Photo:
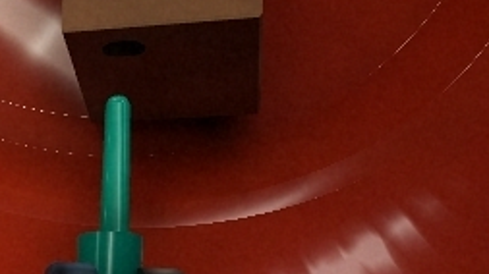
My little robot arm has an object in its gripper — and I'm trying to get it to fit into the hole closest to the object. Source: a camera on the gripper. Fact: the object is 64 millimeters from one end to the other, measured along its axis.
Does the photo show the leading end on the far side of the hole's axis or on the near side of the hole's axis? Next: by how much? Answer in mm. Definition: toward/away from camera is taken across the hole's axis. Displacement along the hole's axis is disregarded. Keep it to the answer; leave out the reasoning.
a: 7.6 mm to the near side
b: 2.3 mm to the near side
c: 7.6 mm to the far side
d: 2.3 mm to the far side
b
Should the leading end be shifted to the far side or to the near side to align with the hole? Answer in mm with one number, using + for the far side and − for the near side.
+2.3
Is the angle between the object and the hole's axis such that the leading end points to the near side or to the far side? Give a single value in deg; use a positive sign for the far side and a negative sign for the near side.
-6
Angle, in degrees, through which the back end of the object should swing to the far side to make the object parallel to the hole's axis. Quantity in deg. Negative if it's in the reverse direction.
-6
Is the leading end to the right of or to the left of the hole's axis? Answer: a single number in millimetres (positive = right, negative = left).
-0.5
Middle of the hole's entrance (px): (123, 48)
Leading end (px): (118, 97)
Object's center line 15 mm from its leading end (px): (115, 193)
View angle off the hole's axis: 63°
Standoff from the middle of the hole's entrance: 9.2 mm
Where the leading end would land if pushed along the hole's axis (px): (120, 41)
